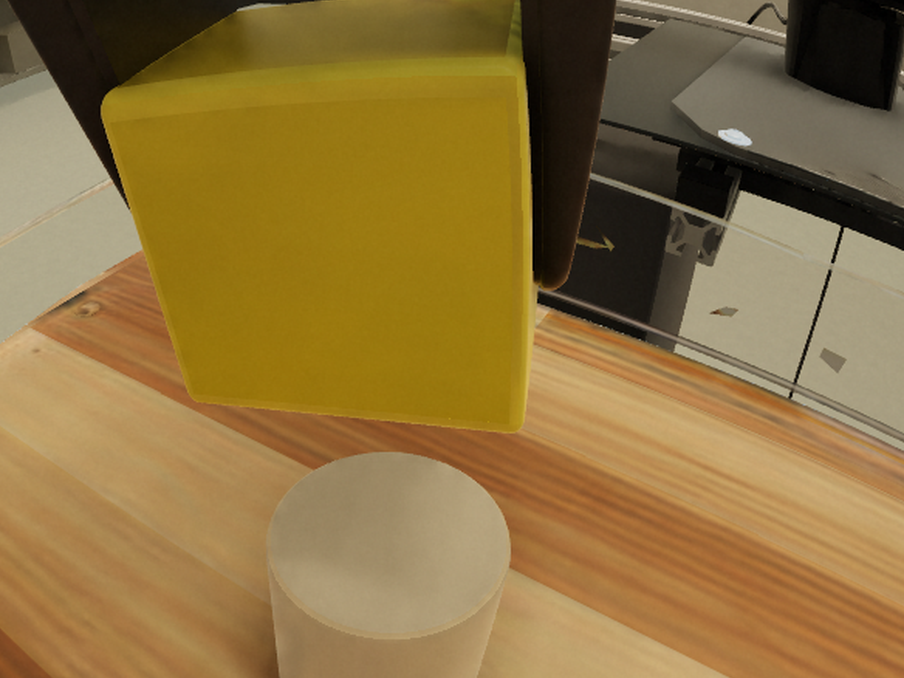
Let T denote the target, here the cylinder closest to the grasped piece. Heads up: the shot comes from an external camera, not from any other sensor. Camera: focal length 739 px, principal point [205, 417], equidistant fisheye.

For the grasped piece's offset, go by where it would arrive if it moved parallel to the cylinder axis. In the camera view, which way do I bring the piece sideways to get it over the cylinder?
To the right
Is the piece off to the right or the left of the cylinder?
It's off to the left.
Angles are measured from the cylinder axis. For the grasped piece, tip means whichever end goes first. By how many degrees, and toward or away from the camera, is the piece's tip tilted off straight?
1.7 degrees, away from the camera.
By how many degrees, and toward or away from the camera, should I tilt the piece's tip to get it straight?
1.7 degrees, toward the camera.
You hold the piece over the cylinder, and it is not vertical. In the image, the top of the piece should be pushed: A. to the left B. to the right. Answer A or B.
B
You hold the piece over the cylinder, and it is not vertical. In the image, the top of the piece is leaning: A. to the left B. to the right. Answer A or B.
A
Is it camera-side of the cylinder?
No.
